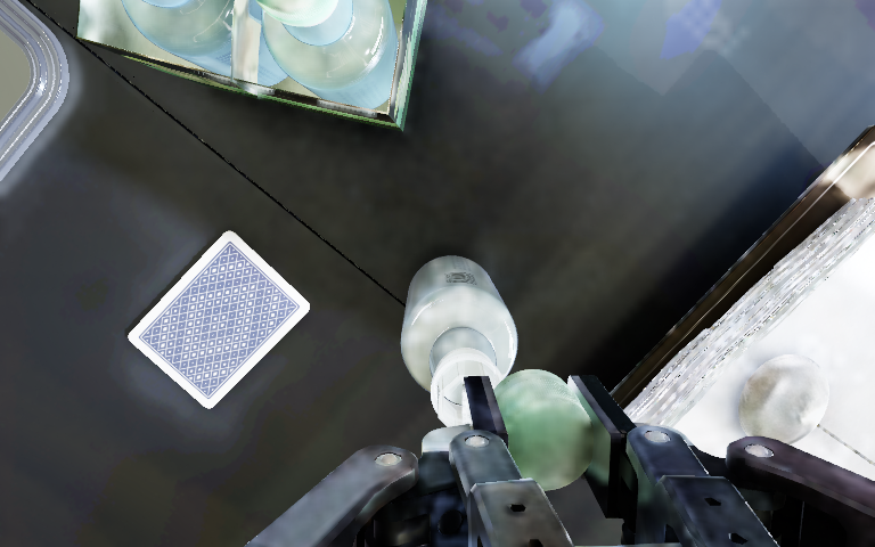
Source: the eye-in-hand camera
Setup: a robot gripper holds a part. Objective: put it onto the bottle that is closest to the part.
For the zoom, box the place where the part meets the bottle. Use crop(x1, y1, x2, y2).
crop(420, 290, 660, 530)
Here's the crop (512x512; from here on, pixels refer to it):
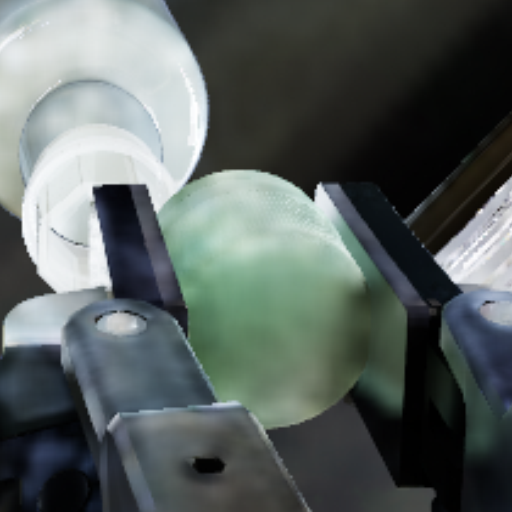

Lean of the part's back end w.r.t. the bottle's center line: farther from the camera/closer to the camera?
farther

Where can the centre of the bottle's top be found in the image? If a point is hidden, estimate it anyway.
(107, 248)

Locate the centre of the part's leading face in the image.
(235, 259)

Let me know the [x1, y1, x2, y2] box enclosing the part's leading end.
[140, 169, 330, 347]

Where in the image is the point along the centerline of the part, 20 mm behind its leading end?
(271, 335)

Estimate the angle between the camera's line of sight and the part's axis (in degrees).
27°

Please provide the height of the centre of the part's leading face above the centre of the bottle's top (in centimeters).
1.5 cm

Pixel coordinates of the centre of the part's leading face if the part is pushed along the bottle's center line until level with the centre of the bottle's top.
(217, 218)
